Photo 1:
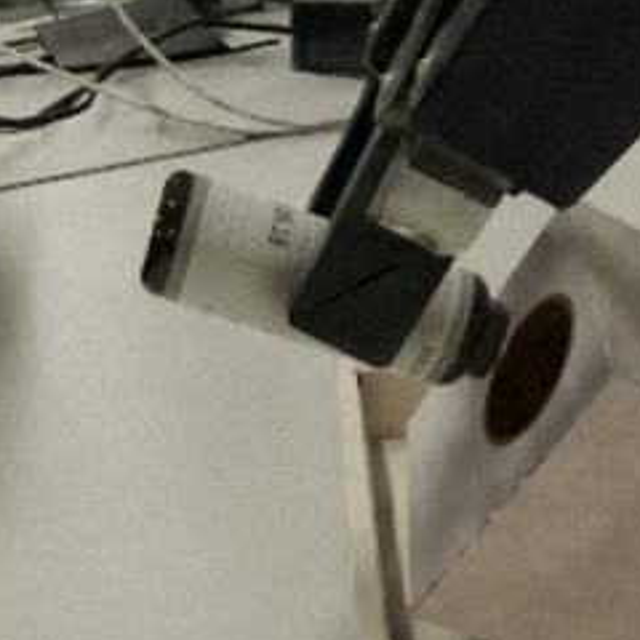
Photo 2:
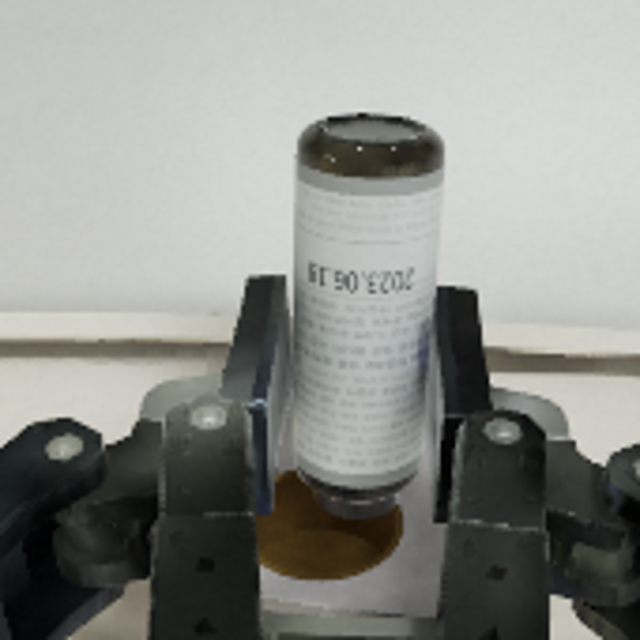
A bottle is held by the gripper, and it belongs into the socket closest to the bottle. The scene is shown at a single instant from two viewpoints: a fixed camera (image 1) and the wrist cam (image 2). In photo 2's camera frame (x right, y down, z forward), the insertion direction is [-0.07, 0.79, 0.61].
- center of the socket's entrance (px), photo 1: (526, 370)
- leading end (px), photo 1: (490, 341)
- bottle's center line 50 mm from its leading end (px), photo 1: (252, 262)
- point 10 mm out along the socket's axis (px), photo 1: (483, 351)
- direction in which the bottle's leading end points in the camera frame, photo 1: [0.93, 0.25, 0.25]
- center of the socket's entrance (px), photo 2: (319, 520)
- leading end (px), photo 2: (356, 493)
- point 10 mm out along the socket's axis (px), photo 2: (319, 480)
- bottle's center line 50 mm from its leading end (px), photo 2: (366, 240)
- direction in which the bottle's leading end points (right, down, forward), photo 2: [-0.07, 0.84, 0.53]
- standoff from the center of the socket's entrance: 0.007 m
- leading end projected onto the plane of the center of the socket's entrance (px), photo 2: (355, 521)
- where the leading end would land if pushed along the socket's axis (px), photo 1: (520, 354)

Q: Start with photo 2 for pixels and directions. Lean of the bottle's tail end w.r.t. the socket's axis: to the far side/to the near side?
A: far side

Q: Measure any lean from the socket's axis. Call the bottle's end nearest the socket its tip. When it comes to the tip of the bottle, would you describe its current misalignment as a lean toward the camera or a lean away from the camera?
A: Toward

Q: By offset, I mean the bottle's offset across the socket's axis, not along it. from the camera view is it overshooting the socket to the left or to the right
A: to the right

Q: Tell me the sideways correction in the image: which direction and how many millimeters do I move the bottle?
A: Left, 7 mm

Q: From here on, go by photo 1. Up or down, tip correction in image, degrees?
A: Down 5°
